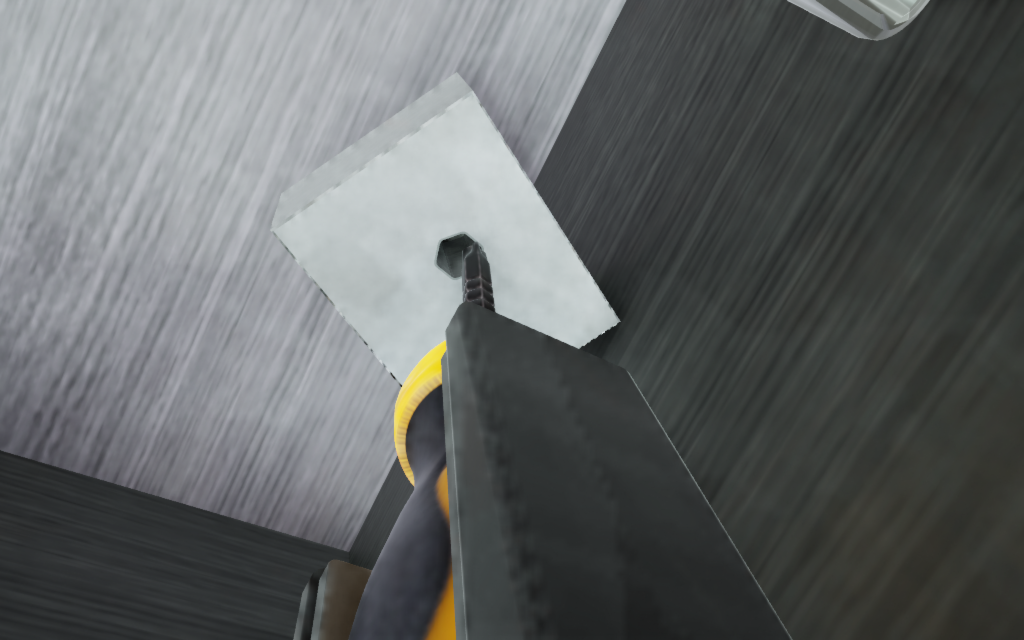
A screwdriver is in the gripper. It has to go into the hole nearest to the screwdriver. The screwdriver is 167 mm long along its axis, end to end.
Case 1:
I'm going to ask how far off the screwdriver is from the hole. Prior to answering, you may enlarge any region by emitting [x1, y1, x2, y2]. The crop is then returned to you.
[340, 150, 540, 350]
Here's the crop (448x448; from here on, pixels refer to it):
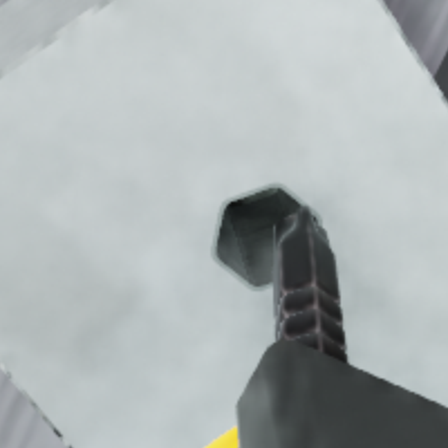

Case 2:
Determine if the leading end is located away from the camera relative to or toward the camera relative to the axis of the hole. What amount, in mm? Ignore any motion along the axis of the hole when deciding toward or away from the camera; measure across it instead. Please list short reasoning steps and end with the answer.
Leading end at (299,215), hole at (266,237)
Gap along the axis ≈ 13.9 mm
Pushed straight in, it lands at (283,174)
Its miss has a component of 53.8 px toward the camera
Scale that way ≈ 8.81 px/mm
Offset = 53.8 / 8.81 = 6.1 mm
Answer: toward, 6.1 mm

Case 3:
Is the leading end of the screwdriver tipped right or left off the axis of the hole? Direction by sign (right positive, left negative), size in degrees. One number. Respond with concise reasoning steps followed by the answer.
Leading end at (299,215)
20 mm back along its center line: (306,289)
If it were straight, that would be at (328,286)
The difference has a component of 21.9 px left
At about 11.07 px/mm, that's 21.9 / 11.07 = 2.0 mm
Its back end leans asin(2.0 / 20) = 6° that way, so its leading end points right
Answer: 6

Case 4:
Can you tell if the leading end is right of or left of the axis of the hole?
right

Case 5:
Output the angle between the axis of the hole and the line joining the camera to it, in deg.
20°

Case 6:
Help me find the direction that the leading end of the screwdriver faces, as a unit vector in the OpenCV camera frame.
[-0.07, -0.41, 0.91]

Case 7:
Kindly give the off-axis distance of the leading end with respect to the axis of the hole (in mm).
7.3 mm
